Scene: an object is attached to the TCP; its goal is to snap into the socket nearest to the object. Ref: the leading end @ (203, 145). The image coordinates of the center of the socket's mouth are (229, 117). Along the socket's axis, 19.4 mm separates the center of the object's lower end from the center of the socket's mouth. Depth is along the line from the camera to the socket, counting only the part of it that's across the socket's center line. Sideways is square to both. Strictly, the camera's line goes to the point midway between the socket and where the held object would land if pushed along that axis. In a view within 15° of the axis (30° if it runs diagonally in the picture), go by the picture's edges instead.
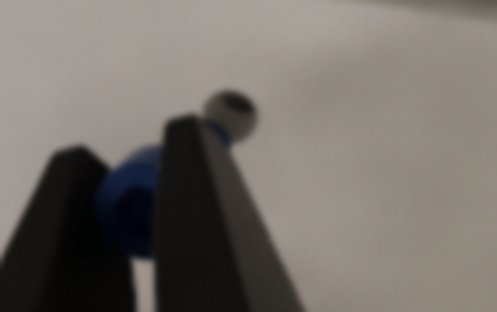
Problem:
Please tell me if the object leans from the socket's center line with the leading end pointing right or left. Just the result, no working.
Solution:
right
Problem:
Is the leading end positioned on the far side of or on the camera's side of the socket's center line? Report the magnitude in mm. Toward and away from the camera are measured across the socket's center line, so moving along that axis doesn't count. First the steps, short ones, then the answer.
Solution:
Leading end at (203, 145), socket at (229, 117)
Gap along the axis ≈ 19.4 mm
Pushed straight in, it lands at (228, 99)
Its miss has a component of 15.5 px towards the camera
Scale that way ≈ 5.7 px/mm
Offset = 15.5 / 5.7 = 2.7 mm
Answer: camera's side, 2.7 mm
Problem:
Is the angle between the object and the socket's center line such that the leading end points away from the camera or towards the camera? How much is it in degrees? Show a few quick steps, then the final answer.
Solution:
Leading end at (203, 145)
20 mm back along its center line: (162, 191)
If it were straight, that would be at (171, 204)
The difference has a component of 6.3 px towards the camera
At about 6.87 px/mm, that's 6.3 / 6.87 = 0.9 mm
Its back end leans asin(0.9 / 20) = 3° that way, so its leading end points away from the camera
Answer: away, 3°
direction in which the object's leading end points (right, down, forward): [0.34, -0.27, 0.90]
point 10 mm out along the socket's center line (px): (217, 140)
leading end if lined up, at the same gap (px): (204, 164)
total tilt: 6°
